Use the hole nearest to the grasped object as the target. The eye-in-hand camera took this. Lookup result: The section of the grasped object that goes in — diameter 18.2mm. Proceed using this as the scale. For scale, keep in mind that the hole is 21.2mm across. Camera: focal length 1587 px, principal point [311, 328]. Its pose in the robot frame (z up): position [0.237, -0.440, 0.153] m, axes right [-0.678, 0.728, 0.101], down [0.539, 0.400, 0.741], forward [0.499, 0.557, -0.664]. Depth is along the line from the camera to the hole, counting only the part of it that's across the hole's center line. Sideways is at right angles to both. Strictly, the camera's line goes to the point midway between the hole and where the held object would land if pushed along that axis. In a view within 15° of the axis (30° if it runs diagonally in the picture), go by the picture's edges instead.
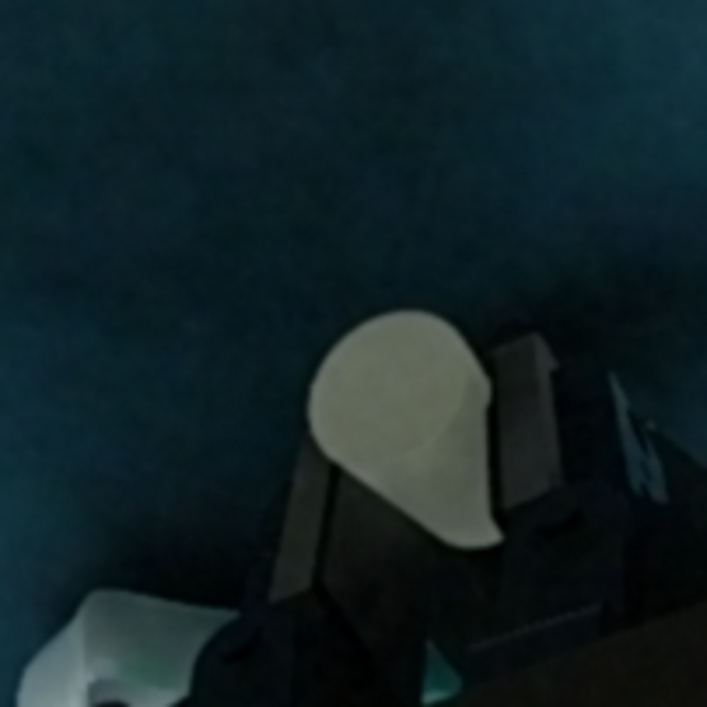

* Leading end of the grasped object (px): [482, 489]
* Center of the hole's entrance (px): [542, 546]
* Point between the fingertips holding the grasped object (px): [457, 472]
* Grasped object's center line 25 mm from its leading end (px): [394, 395]
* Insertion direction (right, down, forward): [0.50, 0.54, 0.68]
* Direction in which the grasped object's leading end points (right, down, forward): [0.47, 0.50, 0.73]
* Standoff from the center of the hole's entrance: 17 mm
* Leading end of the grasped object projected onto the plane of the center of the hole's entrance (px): [537, 550]
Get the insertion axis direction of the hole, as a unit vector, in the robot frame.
[0.29, 0.96, 0.00]
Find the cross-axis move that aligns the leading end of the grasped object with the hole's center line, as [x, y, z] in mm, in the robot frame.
[-0.8, 0.2, -0.3]
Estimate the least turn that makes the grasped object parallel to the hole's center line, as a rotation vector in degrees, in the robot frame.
[4, -1, 1]
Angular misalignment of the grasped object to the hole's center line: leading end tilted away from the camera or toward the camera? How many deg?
Away, 4.0 degrees
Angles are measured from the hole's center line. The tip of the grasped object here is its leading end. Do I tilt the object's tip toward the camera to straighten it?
Yes.
